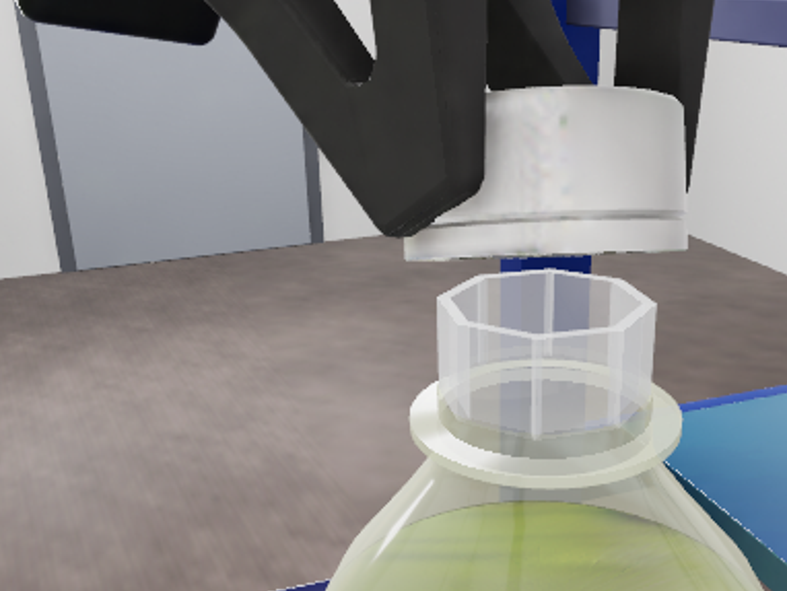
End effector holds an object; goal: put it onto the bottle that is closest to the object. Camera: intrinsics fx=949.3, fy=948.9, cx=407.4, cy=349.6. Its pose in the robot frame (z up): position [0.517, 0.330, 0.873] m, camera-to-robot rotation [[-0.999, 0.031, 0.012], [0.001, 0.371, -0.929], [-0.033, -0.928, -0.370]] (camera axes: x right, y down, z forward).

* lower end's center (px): [543, 255]
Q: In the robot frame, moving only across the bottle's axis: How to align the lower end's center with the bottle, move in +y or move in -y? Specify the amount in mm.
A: 0.2 mm -y
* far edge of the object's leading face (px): [545, 257]
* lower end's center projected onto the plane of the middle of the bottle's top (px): [542, 301]
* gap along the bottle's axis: 5.4 mm
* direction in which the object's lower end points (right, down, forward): [0.04, 1.00, 0.08]
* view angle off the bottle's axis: 71 deg
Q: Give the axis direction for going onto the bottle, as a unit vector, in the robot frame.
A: [0.00, 0.00, -1.00]
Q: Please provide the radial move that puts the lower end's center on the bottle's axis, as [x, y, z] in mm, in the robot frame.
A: [-0.4, -0.2, 0.0]
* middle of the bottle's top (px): [545, 300]
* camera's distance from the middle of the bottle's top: 11.0 cm
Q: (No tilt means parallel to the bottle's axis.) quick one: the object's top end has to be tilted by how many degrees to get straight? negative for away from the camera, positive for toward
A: +17°
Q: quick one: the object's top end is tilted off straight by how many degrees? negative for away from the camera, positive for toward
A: -17°
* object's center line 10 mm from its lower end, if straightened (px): [545, 166]
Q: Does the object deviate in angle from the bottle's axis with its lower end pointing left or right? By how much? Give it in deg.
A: 3 deg right
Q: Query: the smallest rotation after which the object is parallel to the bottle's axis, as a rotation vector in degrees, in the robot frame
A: [-17, 0, 0]
